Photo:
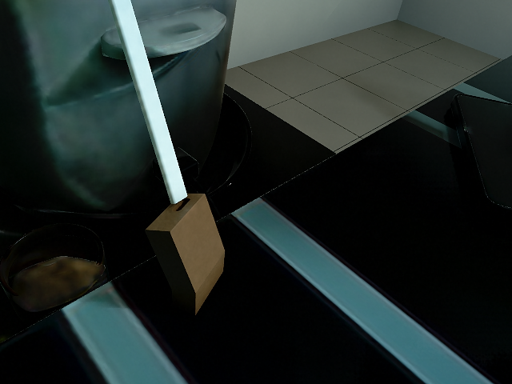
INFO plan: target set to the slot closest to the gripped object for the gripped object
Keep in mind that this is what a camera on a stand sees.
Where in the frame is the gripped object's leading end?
[179, 199]
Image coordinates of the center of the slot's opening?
[180, 204]
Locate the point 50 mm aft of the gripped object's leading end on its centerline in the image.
[141, 73]
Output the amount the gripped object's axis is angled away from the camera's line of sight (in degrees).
70 degrees
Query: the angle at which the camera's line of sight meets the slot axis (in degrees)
63 degrees
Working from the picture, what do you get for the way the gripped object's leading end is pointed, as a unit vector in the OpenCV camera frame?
[0.20, 0.90, 0.38]
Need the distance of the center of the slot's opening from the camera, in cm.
16.6 cm
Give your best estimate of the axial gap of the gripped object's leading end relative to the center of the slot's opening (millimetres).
2.7 mm
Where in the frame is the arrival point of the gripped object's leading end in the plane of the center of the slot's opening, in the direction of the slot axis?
[181, 205]
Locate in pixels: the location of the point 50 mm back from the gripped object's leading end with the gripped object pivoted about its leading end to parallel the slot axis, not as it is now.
[132, 77]
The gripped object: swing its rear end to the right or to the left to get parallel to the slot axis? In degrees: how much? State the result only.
Left, 4 degrees
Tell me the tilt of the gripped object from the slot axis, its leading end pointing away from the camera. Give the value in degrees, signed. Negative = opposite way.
-6
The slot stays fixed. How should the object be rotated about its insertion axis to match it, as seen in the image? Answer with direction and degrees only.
counterclockwise 11 degrees
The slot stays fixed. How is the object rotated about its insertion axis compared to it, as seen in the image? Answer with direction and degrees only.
clockwise 11 degrees
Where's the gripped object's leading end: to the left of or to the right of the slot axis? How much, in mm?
Right, 0.1 mm
